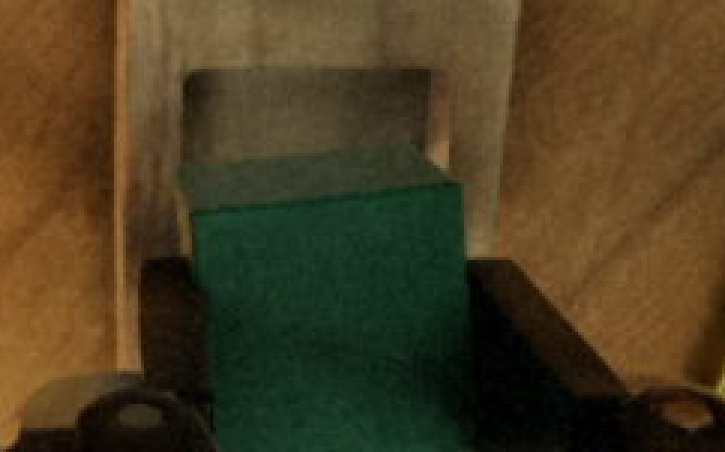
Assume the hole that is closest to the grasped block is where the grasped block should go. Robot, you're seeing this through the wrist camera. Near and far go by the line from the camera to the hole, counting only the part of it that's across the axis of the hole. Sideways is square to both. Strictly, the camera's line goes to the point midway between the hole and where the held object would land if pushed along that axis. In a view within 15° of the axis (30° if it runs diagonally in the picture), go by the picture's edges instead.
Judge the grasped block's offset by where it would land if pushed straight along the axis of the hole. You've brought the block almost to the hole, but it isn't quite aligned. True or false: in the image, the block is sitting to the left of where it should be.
True

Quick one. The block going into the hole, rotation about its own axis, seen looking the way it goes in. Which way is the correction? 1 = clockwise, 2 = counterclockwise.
1

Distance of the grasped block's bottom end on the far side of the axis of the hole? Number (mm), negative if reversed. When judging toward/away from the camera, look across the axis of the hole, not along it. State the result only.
4

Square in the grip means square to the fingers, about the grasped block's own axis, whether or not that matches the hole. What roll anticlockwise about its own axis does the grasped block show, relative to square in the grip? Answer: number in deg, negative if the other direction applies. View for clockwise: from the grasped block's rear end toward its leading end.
6.7

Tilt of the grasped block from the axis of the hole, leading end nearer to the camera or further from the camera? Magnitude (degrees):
9.9° further

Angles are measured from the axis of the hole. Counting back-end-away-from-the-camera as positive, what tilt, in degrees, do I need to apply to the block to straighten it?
9.9 degrees

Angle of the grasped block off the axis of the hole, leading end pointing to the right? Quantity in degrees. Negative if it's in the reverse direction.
-4.1
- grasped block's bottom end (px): (302, 274)
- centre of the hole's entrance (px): (312, 199)
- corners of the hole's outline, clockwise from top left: (181, 68), (459, 67), (433, 320), (174, 323)
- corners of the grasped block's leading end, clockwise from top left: (171, 166), (411, 139), (427, 379), (196, 406)
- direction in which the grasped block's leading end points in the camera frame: [-0.04, -0.17, 0.98]
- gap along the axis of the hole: 11 mm
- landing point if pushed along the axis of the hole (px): (289, 237)
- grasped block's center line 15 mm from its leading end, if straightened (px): (322, 332)
